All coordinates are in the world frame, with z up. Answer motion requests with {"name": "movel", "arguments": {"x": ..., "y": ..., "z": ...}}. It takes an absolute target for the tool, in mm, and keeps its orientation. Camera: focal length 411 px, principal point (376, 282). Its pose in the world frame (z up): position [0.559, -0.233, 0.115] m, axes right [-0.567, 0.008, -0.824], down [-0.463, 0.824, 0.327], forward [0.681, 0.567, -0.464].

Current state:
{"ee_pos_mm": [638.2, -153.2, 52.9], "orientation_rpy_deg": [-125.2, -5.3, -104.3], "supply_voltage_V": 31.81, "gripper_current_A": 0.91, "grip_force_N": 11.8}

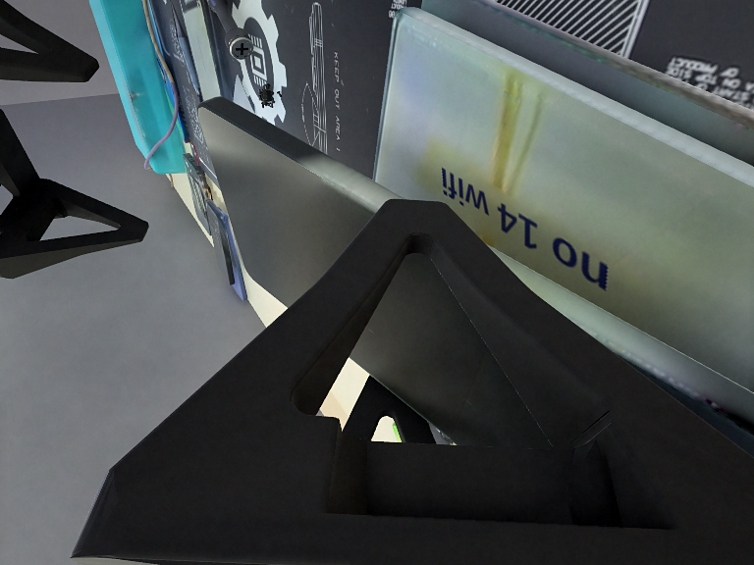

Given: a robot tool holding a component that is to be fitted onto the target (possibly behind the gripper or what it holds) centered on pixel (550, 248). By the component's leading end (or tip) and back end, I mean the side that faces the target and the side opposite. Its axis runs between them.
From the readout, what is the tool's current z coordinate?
52.9 mm
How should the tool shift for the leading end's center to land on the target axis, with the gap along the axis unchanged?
{"name": "movel", "arguments": {"x": 613.3, "y": -177.0, "z": 52.9}}
